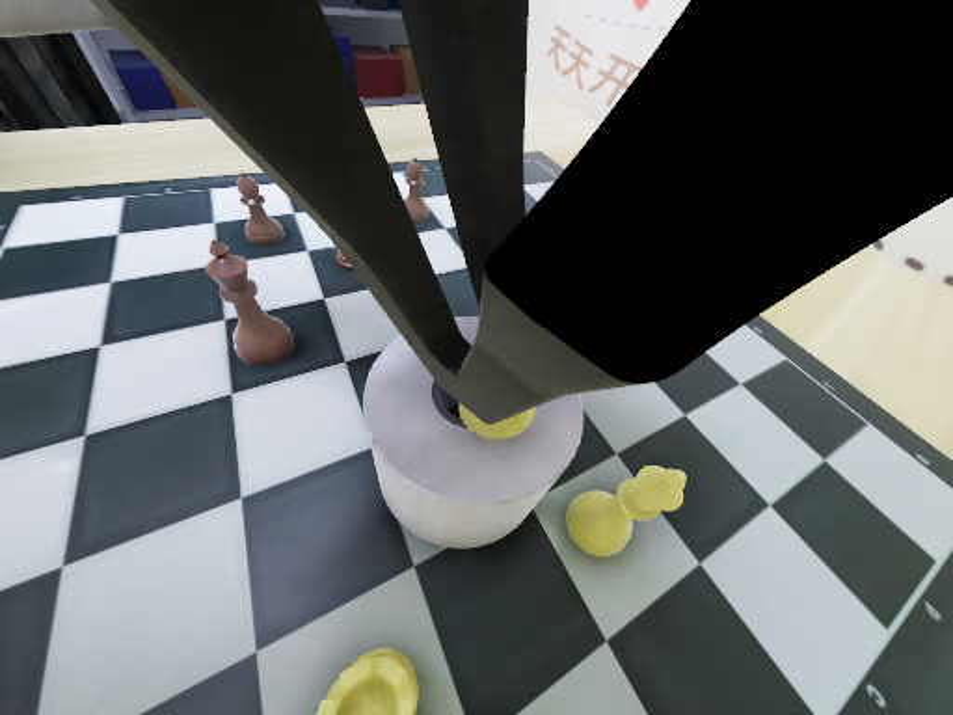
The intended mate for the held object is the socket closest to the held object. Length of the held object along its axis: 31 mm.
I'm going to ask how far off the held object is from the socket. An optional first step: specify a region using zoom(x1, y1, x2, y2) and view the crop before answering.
zoom(370, 290, 590, 510)
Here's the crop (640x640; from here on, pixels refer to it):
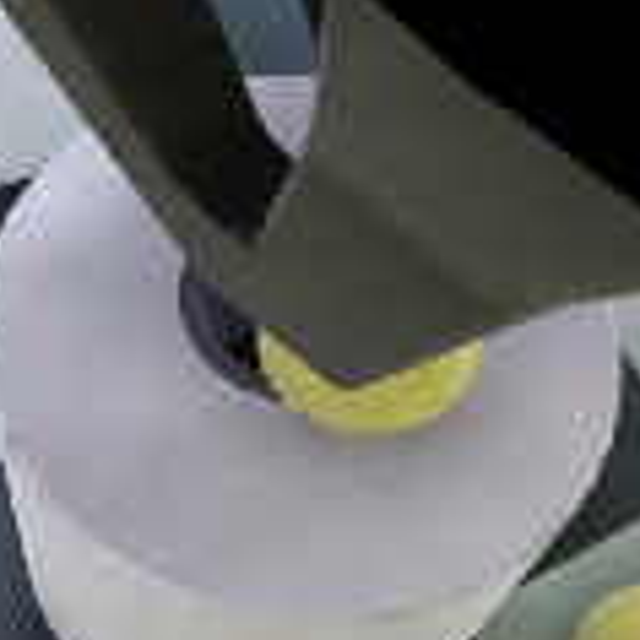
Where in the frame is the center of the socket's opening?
[310, 293]
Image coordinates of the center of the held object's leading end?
[367, 340]
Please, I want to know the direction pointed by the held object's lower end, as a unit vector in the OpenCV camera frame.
[-0.03, 0.59, 0.81]
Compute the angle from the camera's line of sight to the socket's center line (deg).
35°
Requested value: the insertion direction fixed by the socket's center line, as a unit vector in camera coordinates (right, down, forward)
[-0.13, 0.63, 0.76]
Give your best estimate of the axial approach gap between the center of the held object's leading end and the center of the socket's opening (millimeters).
1.5 mm
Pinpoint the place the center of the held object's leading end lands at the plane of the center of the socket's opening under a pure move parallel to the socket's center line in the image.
[364, 350]
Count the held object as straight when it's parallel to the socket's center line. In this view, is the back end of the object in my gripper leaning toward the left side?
Yes
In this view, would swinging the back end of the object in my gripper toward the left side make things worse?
Yes
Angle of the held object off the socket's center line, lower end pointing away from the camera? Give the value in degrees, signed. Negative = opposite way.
5
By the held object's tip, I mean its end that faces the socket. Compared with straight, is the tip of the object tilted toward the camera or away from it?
The tip is tilted 5° away from the camera.
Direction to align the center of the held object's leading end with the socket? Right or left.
Left
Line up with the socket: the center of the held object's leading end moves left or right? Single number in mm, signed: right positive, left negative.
-5.3
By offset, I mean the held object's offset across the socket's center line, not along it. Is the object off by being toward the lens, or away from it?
Toward the lens, 3.8 mm.
